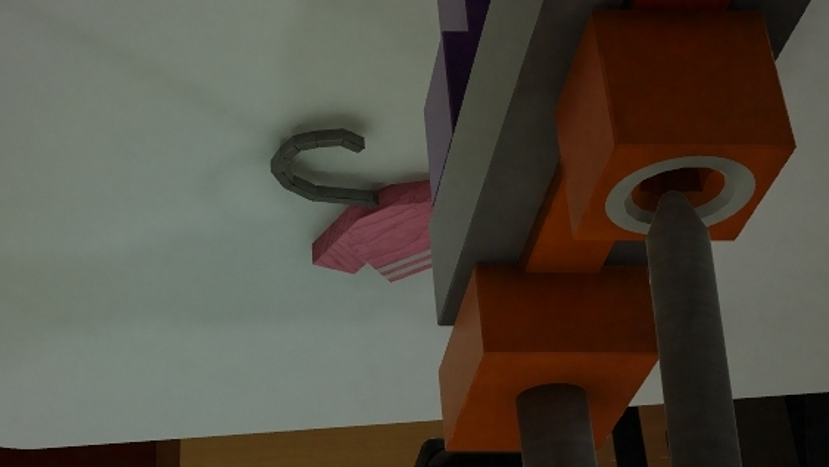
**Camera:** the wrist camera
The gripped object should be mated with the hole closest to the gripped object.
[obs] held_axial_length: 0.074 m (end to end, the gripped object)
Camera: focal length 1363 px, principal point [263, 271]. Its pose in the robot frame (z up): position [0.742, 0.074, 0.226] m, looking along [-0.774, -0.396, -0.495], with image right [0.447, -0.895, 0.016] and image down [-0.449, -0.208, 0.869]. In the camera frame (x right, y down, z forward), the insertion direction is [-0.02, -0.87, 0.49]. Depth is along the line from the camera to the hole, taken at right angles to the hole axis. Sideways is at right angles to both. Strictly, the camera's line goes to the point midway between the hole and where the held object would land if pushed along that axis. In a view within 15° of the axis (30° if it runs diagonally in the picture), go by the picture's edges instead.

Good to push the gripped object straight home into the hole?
No. Swing the gripped object's rear end 3° right, pivoting on its leading end. Shift the gripped object 0.6 mm right and 5.4 mm to the far side. Then push it straight in.
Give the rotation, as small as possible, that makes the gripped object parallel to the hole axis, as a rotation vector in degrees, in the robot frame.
[3, 2, 0]
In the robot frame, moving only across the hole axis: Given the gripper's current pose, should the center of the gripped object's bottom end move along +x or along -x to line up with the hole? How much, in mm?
3.2 mm -x
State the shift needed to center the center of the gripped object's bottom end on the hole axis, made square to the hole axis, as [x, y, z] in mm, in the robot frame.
[-3.2, -4.4, 0.0]
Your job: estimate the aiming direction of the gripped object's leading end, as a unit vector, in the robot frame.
[0.03, -0.05, -1.00]
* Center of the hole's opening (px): [679, 197]
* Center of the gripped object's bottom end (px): [672, 194]
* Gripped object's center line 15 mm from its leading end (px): [689, 329]
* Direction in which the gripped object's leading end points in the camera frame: [0.04, -0.87, 0.49]
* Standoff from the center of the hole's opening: 2.7 mm
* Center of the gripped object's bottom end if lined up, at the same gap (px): [683, 219]
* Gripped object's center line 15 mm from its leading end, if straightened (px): [698, 329]
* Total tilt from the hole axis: 3°
